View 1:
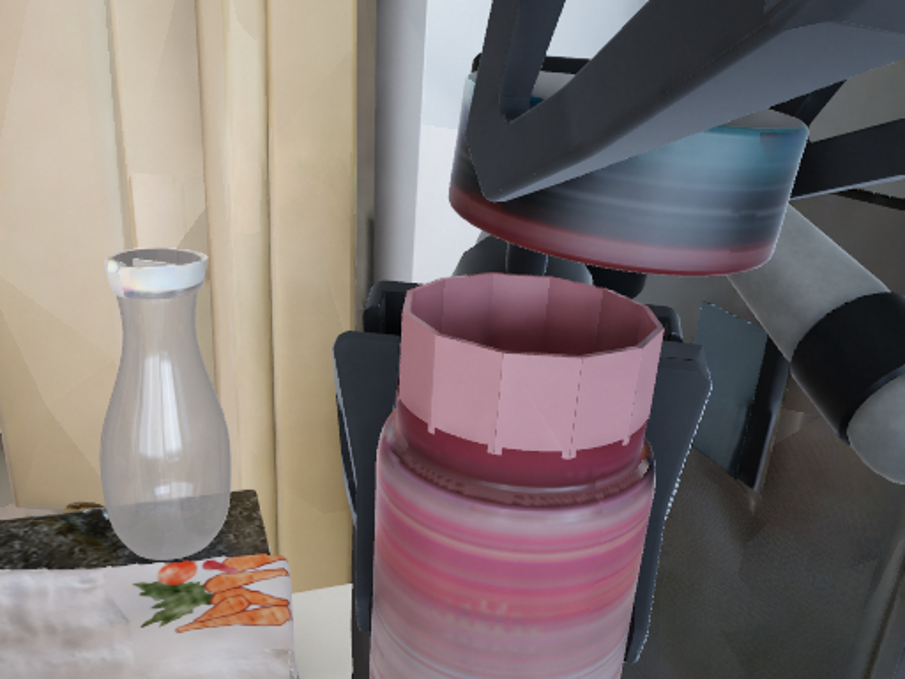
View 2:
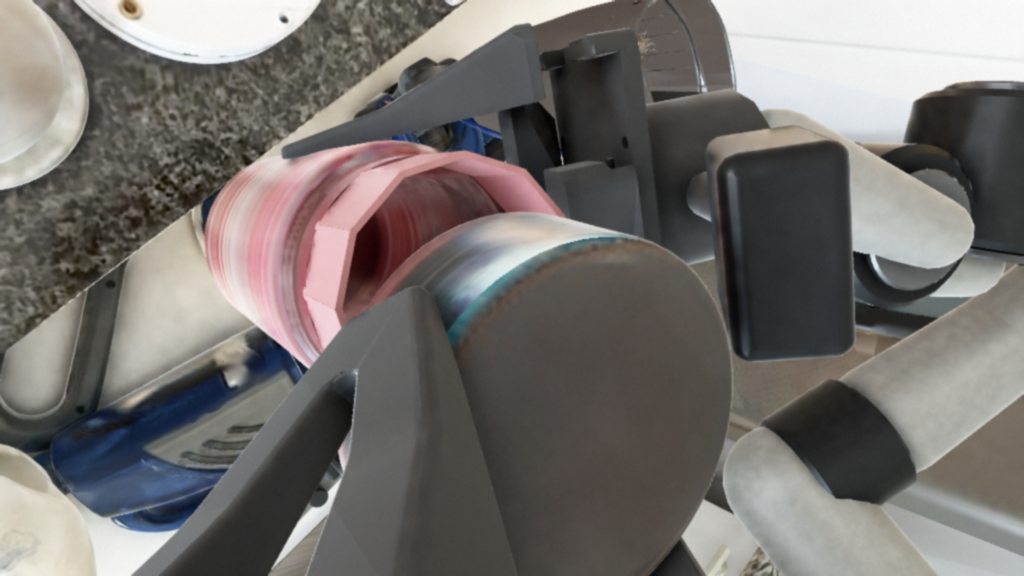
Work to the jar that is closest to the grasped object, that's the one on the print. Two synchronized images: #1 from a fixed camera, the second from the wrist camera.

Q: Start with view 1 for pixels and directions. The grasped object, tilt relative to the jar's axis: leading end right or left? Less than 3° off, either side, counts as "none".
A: Left
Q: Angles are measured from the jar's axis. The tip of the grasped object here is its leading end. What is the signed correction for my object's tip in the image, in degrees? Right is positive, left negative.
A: 4°
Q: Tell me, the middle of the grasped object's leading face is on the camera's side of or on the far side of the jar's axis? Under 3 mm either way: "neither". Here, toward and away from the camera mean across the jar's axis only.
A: Camera's side
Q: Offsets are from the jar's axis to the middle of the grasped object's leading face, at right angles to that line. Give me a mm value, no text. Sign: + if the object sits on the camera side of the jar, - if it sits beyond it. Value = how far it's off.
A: 7.3
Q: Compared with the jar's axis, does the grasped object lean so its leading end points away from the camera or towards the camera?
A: Away
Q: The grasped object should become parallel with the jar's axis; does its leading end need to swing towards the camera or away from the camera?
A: Towards
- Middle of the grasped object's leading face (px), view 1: x=604, y=222
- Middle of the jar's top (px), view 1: x=530, y=307
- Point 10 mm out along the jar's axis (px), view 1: x=534, y=264
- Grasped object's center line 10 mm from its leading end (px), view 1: x=615, y=174
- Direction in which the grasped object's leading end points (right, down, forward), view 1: [-0.13, 0.90, 0.41]
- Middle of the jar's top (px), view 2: x=471, y=290
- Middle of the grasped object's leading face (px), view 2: x=506, y=387
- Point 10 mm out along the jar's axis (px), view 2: x=496, y=297
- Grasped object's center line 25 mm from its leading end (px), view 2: x=589, y=445
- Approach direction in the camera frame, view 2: [-0.55, -0.14, 0.82]
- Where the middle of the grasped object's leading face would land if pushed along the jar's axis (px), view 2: x=449, y=360
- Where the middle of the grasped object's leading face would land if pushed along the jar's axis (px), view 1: x=590, y=325
